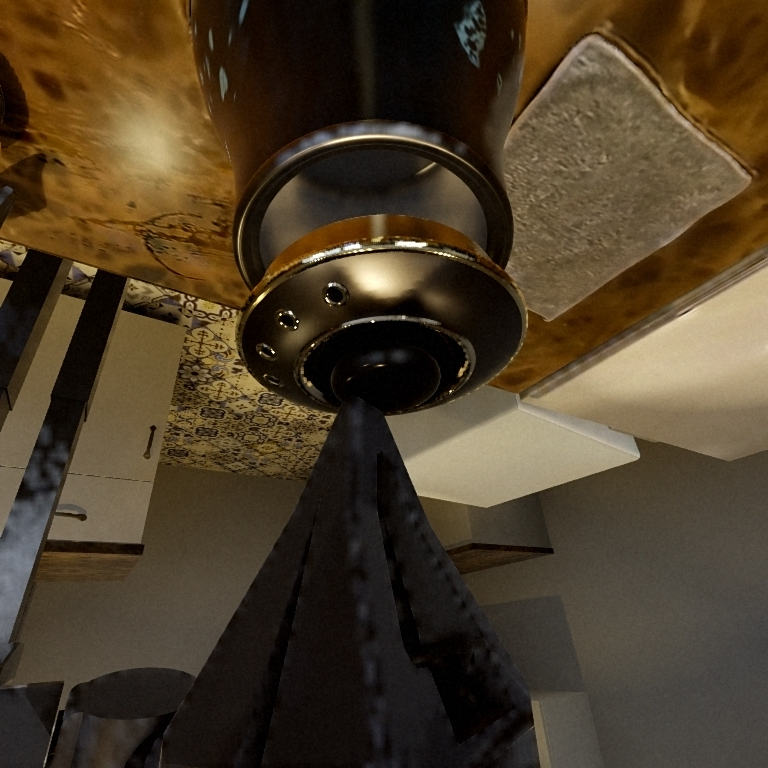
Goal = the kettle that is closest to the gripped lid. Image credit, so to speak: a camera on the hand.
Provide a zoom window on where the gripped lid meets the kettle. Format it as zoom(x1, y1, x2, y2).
zoom(160, 40, 630, 510)
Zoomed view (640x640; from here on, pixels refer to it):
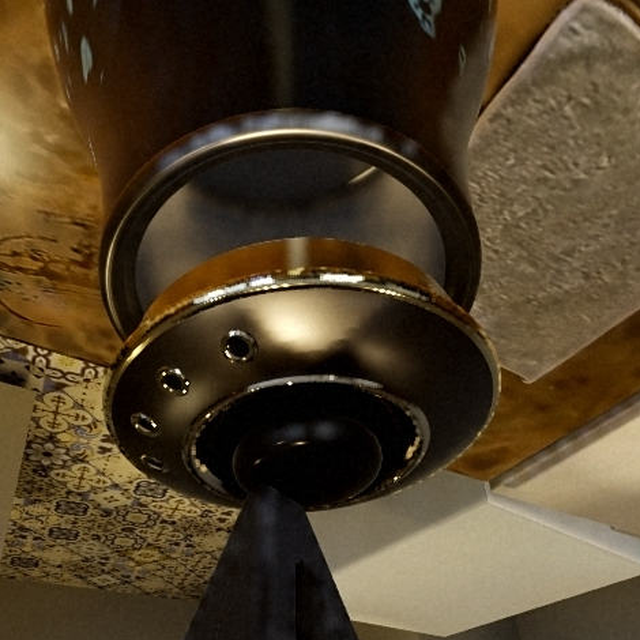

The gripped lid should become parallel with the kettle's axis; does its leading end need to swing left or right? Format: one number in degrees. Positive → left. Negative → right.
-1

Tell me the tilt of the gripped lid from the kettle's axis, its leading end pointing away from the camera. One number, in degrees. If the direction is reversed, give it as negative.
-1

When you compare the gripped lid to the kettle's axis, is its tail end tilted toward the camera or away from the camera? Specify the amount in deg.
Away, 1 deg

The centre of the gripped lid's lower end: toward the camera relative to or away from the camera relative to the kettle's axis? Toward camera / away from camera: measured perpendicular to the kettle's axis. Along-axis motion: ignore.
Toward
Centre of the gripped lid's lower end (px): (299, 369)
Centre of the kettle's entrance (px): (293, 309)
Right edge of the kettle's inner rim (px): (464, 297)
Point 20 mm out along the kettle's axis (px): (297, 372)
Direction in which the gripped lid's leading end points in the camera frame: [-0.07, -0.86, 0.50]

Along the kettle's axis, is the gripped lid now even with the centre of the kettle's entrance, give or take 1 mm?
No
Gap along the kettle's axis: 23.4 mm
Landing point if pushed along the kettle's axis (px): (294, 293)
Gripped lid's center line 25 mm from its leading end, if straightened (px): (306, 467)
